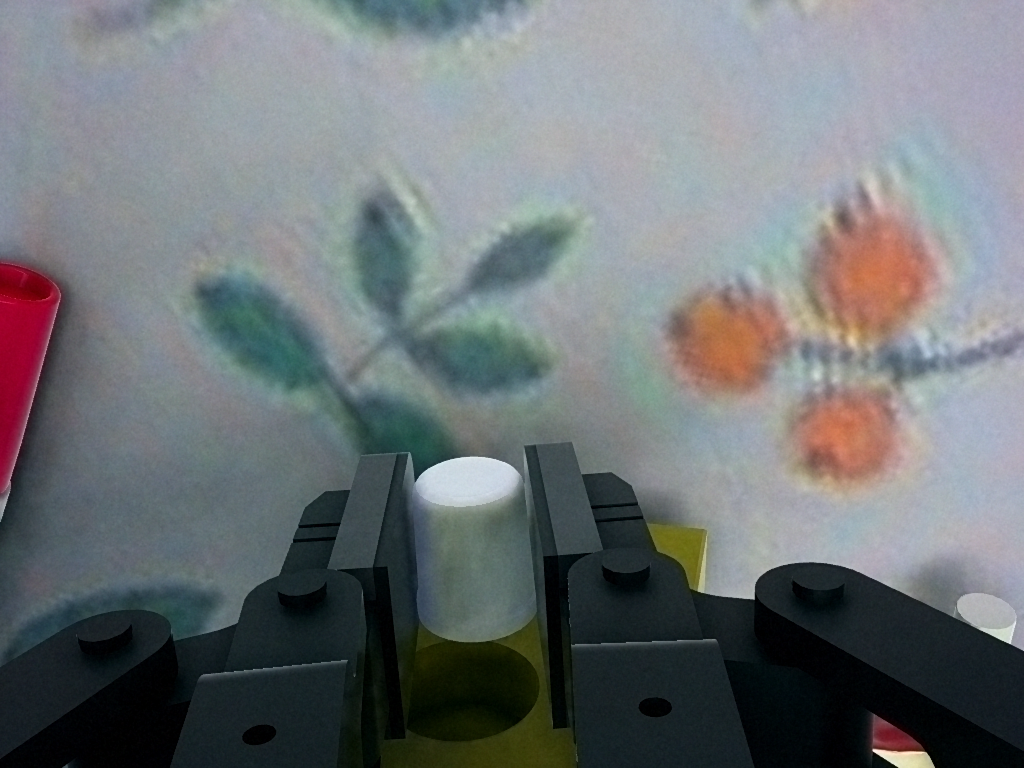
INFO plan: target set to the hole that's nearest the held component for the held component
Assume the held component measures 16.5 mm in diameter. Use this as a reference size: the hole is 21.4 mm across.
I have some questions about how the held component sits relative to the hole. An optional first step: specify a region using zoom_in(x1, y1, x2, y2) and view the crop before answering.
zoom_in(300, 378, 690, 768)
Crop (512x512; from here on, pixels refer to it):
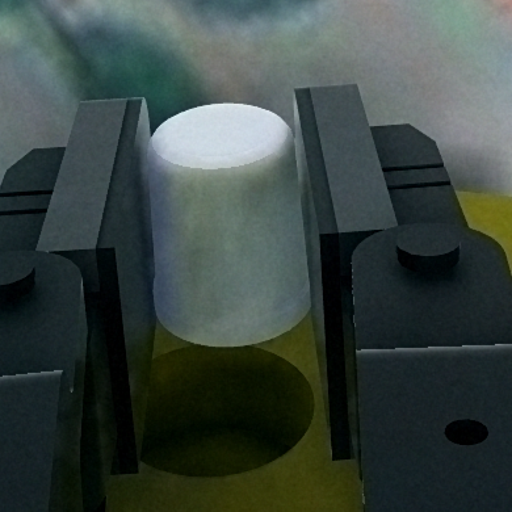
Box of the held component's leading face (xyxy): [155, 256, 312, 348]
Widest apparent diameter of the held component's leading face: 159 px
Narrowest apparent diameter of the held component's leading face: 91 px
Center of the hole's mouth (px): [213, 405]
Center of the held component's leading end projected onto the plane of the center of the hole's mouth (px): [238, 384]
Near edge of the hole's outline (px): [215, 476]
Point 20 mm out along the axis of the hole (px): [203, 244]
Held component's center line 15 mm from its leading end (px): [223, 174]
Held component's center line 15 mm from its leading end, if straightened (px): [228, 175]
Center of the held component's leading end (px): [234, 299]
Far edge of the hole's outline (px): [210, 343]
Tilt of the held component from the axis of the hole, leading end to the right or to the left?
Right
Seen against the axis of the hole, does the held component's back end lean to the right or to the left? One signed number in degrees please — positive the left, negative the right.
2
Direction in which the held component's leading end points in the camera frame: [0.06, 0.92, 0.39]
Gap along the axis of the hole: 11 mm
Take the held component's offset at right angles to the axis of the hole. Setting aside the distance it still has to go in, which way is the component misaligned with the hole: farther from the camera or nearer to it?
Farther
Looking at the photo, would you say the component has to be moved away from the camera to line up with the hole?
No
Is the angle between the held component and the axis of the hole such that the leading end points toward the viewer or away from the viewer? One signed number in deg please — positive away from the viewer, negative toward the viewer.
-1
